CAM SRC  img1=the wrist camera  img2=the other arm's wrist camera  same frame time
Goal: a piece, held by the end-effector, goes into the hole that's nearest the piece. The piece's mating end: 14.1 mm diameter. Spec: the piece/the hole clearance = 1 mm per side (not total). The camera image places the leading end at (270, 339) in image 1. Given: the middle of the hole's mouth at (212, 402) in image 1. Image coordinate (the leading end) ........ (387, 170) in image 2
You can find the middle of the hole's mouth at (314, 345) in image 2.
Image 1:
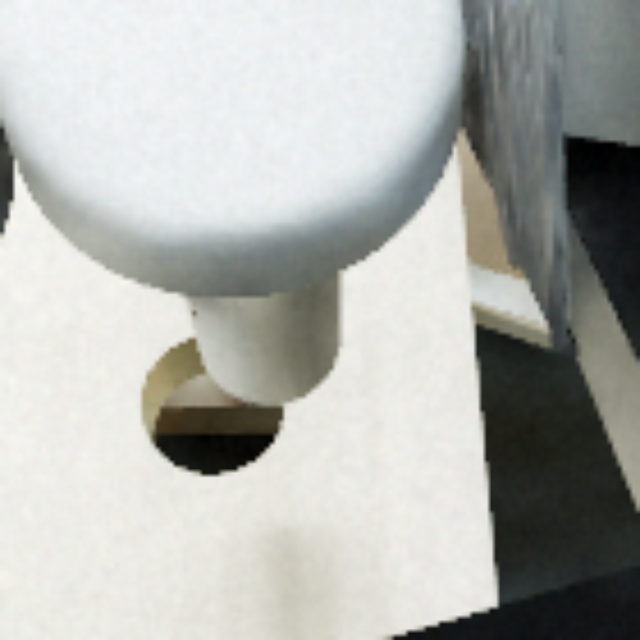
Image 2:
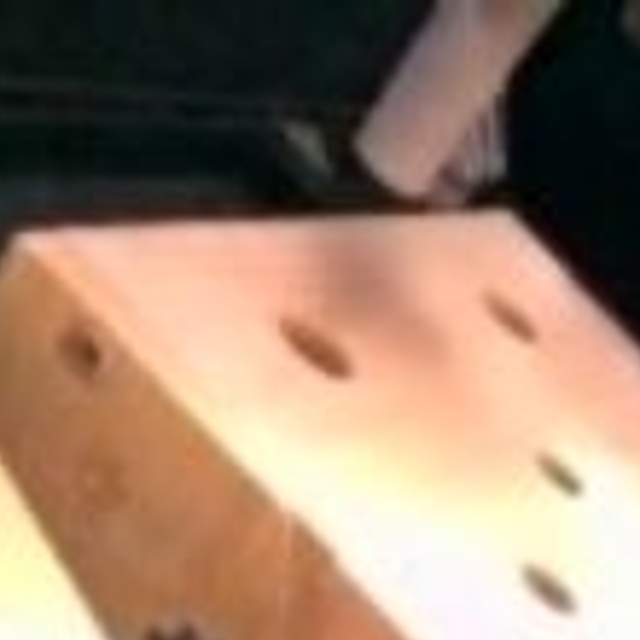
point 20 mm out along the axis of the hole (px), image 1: (195, 333)
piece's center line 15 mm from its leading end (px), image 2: (440, 89)
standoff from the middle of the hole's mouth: 28.3 mm
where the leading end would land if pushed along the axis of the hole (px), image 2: (293, 311)
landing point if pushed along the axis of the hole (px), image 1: (285, 438)
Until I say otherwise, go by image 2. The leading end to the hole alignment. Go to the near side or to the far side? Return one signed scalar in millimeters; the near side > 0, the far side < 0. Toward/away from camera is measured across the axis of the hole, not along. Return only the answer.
6.6
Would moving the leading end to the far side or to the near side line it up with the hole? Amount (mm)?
6.6 mm to the near side
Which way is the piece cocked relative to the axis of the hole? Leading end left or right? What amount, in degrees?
0.2° right
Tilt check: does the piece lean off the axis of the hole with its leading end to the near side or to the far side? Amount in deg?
1.0° to the far side
